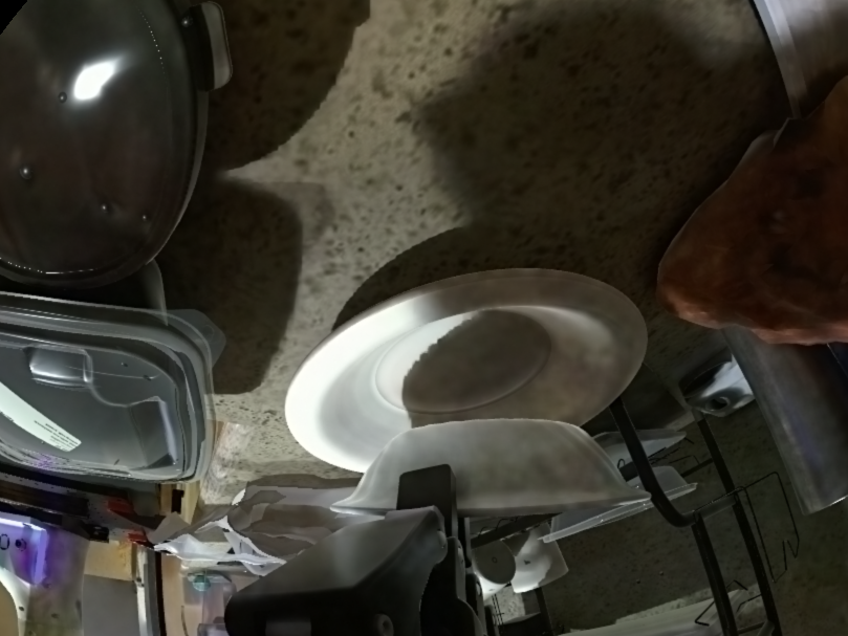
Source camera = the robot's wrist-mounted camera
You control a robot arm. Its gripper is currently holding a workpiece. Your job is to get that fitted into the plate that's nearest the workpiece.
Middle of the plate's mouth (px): (477, 415)
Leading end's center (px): (488, 435)
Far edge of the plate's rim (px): (490, 462)
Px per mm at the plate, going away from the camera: 0.7
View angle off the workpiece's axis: 81°
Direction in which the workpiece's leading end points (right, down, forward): [-0.02, -0.95, 0.31]
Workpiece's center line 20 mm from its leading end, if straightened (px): (496, 466)
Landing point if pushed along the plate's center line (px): (482, 411)
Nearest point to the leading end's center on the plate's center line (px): (483, 438)
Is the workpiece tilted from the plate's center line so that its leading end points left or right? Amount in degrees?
13° right
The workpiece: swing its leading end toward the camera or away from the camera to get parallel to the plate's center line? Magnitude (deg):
12° away
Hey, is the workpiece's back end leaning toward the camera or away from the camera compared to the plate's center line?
Away
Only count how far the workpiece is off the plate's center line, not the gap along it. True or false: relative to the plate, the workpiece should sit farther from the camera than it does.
True
